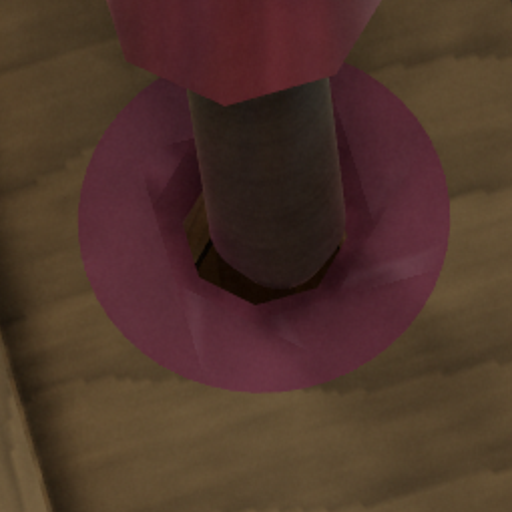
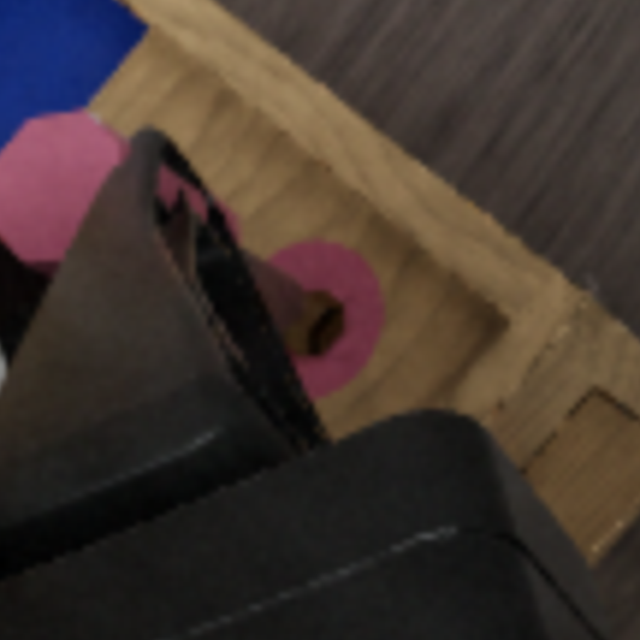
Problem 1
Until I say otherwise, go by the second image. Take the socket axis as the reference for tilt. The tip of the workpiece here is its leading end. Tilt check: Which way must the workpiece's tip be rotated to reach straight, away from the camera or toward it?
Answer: The tip must be rotated 6° toward the camera.
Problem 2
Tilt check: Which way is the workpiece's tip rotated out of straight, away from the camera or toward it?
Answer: The tip is rotated 6° away from the camera.
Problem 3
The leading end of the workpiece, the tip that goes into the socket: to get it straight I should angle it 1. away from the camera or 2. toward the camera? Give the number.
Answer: 2
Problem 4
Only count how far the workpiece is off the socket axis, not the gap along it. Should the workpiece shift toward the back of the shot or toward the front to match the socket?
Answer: Toward the front
